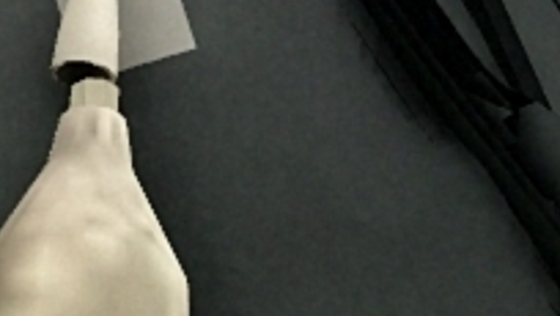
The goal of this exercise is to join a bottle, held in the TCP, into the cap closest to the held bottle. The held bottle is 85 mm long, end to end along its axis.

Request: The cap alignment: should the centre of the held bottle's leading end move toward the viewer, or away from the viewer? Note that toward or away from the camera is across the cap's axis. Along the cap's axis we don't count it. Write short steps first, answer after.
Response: Leading end at (95, 92), cap at (83, 76)
Gap along the axis ≈ 2.6 mm
Pushed straight in, it lands at (96, 82)
Its miss has a component of 4.4 px away from the viewer
Scale that way ≈ 1.87 px/mm
Offset = 4.4 / 1.87 = 2.4 mm
Final answer: toward

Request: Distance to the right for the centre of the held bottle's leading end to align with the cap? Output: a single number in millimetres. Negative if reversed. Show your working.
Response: Leading end at (95, 92), cap at (83, 76)
Gap along the axis ≈ 2.6 mm
Pushed straight in, it lands at (96, 82)
Its miss has a component of 13.6 px to the right
Scale that way ≈ 4.16 px/mm
Offset = 13.6 / 4.16 = 3.3 mm
Final answer: -3.3

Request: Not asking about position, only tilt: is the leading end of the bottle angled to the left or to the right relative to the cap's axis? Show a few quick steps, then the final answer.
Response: Leading end at (95, 92)
50 mm back along its center line: (80, 298)
If it were straight, that would be at (70, 303)
The difference has a component of 8.2 px to the right
At about 4.79 px/mm, that's 8.2 / 4.79 = 1.7 mm
Its tail end leans asin(1.7 / 50) = 2° that way, so its leading end points to the left
Final answer: left

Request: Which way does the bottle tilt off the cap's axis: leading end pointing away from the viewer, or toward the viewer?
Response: away
